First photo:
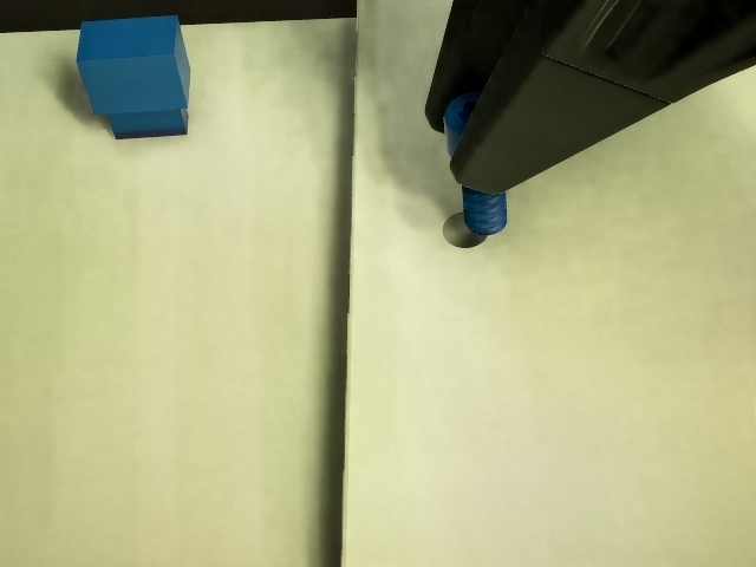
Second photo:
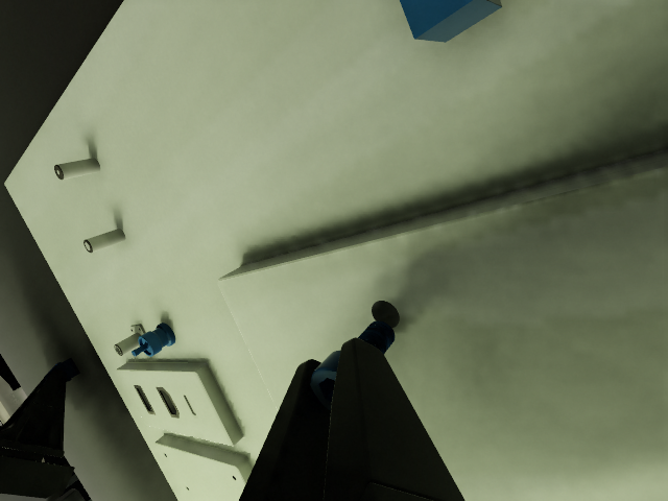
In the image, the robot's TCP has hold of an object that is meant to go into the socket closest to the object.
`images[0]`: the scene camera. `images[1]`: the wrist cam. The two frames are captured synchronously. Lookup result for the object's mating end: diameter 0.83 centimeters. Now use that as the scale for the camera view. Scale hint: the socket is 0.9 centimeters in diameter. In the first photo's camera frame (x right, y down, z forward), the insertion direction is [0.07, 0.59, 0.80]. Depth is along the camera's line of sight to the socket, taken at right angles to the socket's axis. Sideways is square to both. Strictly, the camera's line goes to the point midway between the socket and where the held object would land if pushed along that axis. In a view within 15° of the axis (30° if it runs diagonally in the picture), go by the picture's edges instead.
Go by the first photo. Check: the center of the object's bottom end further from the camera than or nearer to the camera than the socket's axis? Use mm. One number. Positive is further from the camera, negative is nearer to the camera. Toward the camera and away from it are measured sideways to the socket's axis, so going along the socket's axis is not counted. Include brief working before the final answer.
The first photo: leading end at (485, 221), socket at (465, 229)
The second photo: leading end at (382, 332), socket at (385, 314)
Let g be the gap along the axis, d the offset away from the first photo's camera, and s the offset to the right in the first photo
s ≈ 4.0 mm
In the first photo it looks 1.5 mm out along the axis: 0.63 g + 0.78 d - 0.01 s = 1.5
In the second photo it looks 4.5 mm out along the axis: 0.67 g - 0.62 d + 0.41 s = 4.5
Solving: g = 3.5 mm, d = -0.8 mm
So: -0.8
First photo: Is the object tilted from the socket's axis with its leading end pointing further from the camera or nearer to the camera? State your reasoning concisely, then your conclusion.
If it were straight, the object would be seen about 39° from end-on
It's seen about 44° from end-on
Its tail end leans 44 - 39 = 5° further from the camera, so its leading end points nearer to the camera
So: nearer
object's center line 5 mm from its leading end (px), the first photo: (484, 203)
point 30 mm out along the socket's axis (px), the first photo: (462, 125)
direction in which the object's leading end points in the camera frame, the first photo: [0.10, 0.65, 0.75]
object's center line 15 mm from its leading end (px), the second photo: (358, 360)
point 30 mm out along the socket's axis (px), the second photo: (327, 376)
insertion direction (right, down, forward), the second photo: [0.56, -0.37, 0.75]
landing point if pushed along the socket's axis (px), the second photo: (387, 326)
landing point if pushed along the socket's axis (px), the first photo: (485, 232)
